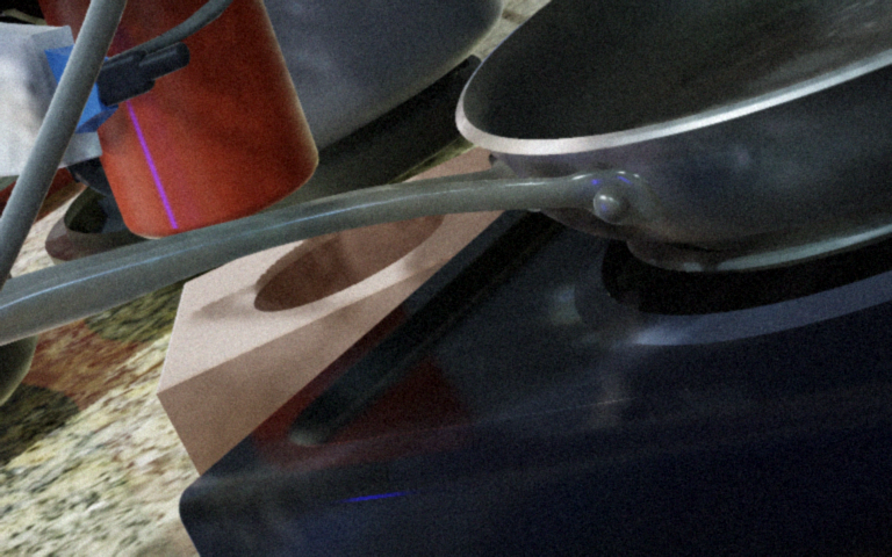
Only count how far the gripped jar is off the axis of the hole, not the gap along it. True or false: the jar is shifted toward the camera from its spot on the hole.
False
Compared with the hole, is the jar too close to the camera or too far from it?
Too far
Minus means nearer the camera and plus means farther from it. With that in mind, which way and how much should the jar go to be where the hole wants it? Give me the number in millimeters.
-11 mm
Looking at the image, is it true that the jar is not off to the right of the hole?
Yes
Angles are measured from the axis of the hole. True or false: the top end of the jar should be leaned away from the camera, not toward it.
True
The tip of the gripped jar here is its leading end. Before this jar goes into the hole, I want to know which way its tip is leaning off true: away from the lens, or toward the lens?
Away from the lens
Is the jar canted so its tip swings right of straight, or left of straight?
Left
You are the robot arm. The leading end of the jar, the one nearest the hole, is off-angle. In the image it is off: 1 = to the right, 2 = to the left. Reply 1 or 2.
2
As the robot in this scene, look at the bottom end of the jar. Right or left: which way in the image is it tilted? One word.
left
